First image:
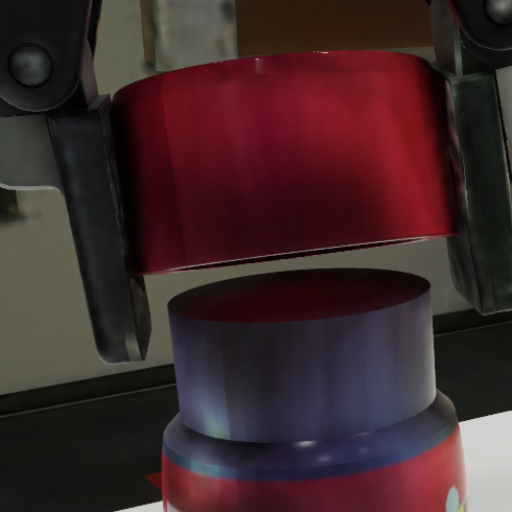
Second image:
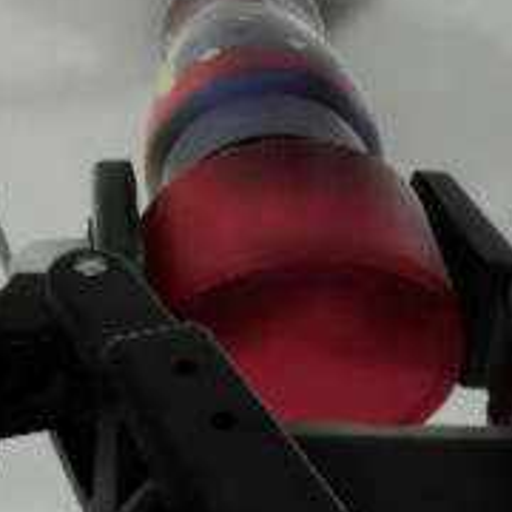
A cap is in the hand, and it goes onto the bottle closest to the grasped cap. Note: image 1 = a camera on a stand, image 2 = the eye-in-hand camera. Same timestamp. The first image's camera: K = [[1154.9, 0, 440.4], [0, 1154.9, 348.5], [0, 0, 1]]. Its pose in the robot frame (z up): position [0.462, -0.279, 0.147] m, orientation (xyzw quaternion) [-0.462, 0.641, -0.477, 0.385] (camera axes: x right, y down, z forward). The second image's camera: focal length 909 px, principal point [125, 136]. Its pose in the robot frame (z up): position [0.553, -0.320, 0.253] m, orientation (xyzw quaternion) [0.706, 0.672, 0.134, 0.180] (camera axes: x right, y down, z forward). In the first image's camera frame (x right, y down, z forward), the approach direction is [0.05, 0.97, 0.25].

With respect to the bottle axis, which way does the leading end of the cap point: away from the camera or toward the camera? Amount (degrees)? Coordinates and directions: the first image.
10 degrees toward
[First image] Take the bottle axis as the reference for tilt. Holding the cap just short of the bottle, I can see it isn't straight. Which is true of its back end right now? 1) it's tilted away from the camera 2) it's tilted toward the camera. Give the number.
1
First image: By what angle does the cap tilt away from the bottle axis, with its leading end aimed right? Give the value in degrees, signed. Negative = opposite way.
3
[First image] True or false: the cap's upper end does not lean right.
true
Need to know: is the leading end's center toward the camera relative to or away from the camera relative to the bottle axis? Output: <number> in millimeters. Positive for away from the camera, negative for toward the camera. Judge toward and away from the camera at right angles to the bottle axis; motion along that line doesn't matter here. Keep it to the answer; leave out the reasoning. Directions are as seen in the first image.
0
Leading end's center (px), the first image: [298, 255]
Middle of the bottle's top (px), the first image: [300, 292]
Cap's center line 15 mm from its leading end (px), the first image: [285, 160]
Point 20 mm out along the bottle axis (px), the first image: [290, 166]
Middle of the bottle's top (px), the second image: [273, 236]
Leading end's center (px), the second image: [275, 253]
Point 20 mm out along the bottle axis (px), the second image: [284, 302]
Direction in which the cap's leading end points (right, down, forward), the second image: [0.01, -0.59, 0.80]
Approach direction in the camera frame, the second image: [0.05, -0.43, 0.90]
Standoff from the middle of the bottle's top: 6 mm
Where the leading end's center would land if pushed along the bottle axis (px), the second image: [272, 235]
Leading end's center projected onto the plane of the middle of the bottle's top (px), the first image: [302, 292]
